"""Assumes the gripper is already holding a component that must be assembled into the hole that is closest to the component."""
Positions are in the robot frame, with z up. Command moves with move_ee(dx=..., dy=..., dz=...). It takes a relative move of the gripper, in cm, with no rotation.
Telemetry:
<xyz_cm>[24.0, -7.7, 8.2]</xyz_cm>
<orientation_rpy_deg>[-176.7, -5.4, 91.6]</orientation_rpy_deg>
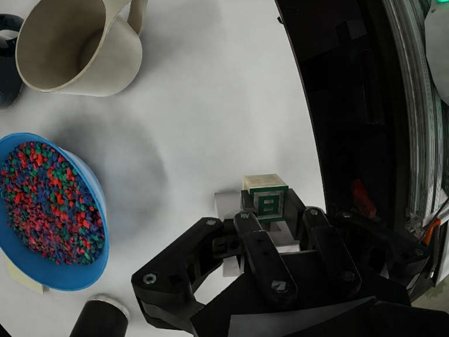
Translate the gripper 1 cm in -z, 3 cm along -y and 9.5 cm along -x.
move_ee(dx=-9.5, dy=-3.0, dz=-1.0)
